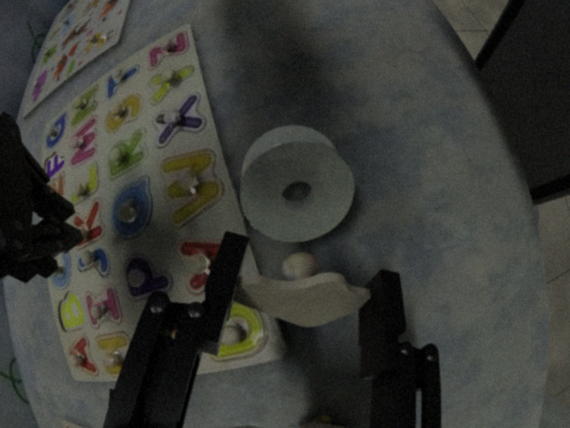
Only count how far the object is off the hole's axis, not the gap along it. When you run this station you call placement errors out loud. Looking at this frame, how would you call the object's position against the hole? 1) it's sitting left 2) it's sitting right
1
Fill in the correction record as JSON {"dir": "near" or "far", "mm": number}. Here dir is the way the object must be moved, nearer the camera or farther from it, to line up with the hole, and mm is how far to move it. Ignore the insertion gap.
{"dir": "near", "mm": 3.9}
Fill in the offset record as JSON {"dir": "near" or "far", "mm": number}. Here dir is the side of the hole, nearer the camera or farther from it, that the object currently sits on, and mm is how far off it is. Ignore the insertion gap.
{"dir": "far", "mm": 3.9}
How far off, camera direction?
3.9 mm too far from the camera.
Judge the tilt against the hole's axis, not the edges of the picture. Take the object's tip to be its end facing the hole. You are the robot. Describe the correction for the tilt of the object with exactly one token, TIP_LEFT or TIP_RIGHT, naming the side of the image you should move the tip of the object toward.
TIP_LEFT
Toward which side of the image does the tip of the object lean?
Right
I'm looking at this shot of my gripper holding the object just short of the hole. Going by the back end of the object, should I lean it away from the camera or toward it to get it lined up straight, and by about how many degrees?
Toward the camera, 13°
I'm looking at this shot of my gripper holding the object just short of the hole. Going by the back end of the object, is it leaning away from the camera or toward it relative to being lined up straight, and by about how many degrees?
Away from the camera, 13°
